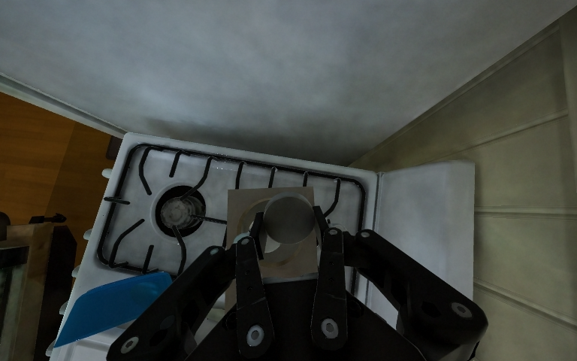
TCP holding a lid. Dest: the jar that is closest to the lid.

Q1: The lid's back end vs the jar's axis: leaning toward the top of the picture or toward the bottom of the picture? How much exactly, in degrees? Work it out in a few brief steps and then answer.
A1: Leading end at x=288, y=214
10 mm back along its center line: x=289, y=219
If it were straight, that would be at x=288, y=215
The difference has a component of 4.0 px toward the bottom of the picture
At about 1.19 px/mm, that's 4.0 / 1.19 = 3.4 mm
Its back end leans asin(3.4 / 10) = 20° that way, so its leading end points toward the top of the picture
=> 20 deg down
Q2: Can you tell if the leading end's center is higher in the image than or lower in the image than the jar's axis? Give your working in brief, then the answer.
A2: Leading end at x=288, y=214, jar at x=265, y=234
Gap along the axis ≈ 32.8 mm
Pushed straight on, it lands at x=289, y=213
Its miss has a component of 20.9 px toward the top of the picture
Scale that way ≈ 0.93 px/mm
Offset = 20.9 / 0.93 = 22.5 mm
=> higher
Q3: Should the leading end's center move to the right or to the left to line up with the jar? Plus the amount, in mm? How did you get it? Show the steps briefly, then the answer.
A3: Leading end at x=288, y=214, jar at x=265, y=234
Gap along the axis ≈ 32.8 mm
Pushed straight on, it lands at x=289, y=213
Its miss has a component of 23.4 px to the right
Scale that way ≈ 0.91 px/mm
Offset = 23.4 / 0.91 = 25.7 mm
=> 25.7 mm left
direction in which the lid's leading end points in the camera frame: [-0.03, -0.20, 0.98]
